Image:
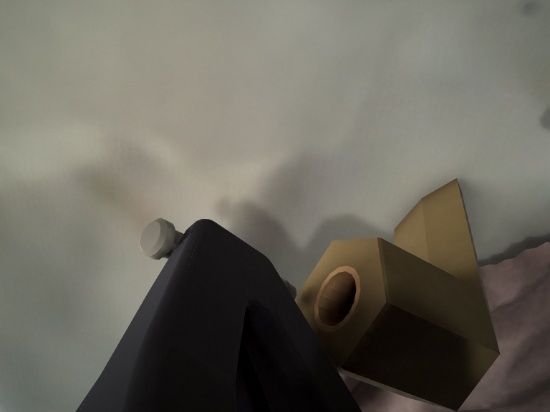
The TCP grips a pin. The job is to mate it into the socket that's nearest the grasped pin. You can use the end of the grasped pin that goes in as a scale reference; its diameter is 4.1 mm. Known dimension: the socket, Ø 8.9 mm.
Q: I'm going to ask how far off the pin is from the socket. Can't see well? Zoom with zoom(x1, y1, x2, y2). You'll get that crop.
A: zoom(230, 230, 390, 390)
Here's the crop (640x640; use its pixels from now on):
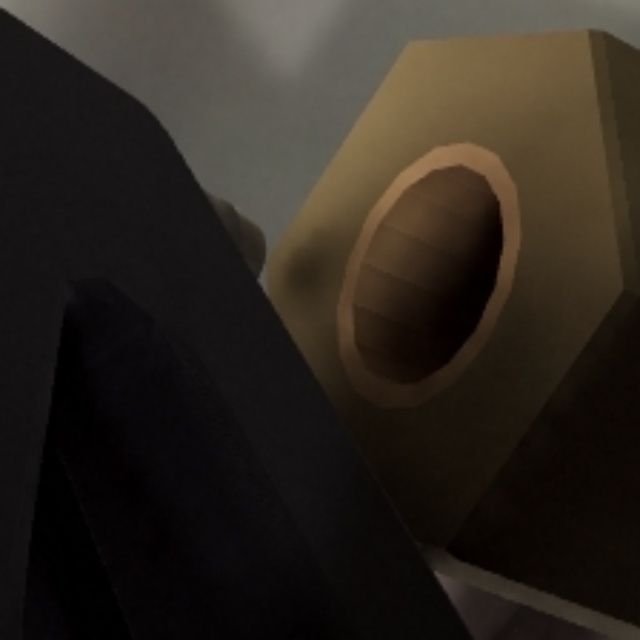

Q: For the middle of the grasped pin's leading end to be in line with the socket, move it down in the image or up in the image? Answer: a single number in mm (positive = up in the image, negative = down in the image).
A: 2.5

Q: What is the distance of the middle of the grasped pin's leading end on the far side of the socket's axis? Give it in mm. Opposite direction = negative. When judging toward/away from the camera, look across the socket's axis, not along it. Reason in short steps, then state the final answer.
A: Leading end at (233, 258), socket at (425, 273)
Gap along the axis ≈ 2.9 mm
Pushed straight in, it lands at (287, 281)
Its miss has a component of 124.5 px away from the camera
Scale that way ≈ 13.56 px/mm
Offset = 124.5 / 13.56 = 9.2 mm
Final answer: 9.2

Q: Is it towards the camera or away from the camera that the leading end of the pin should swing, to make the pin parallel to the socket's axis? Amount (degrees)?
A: Towards, 17 deg

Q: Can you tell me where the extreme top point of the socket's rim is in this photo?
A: (469, 165)

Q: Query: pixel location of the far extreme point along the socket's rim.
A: (365, 249)

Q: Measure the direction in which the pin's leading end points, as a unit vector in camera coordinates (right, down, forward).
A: [0.64, 0.37, 0.67]

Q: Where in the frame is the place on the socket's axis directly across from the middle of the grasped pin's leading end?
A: (368, 248)
